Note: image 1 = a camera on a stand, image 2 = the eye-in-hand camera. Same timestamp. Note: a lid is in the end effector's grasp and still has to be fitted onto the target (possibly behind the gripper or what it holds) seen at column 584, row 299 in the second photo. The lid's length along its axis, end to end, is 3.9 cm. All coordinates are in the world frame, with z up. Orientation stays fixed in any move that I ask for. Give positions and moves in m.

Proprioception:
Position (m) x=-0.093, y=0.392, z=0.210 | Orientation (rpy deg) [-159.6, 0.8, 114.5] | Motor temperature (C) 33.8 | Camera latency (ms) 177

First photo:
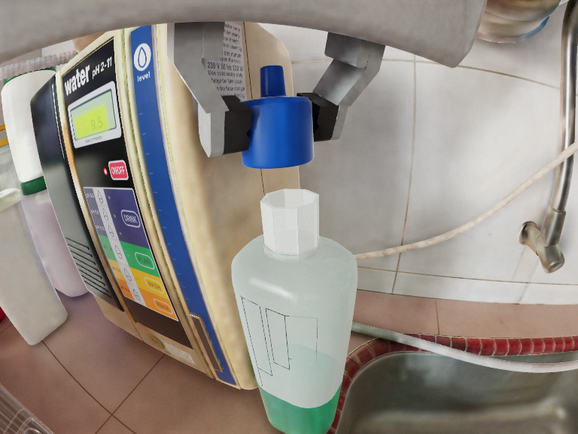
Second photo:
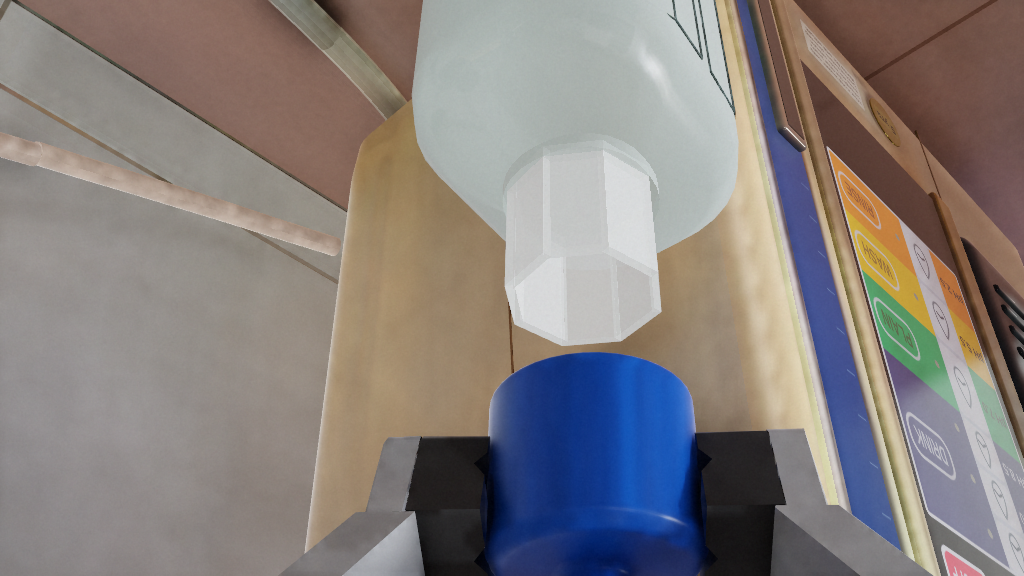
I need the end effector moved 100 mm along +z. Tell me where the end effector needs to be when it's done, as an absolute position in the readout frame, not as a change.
x=-0.093, y=0.392, z=0.310

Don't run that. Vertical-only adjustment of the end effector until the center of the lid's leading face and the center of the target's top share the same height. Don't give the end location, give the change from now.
x=0.000, y=0.000, z=-0.014
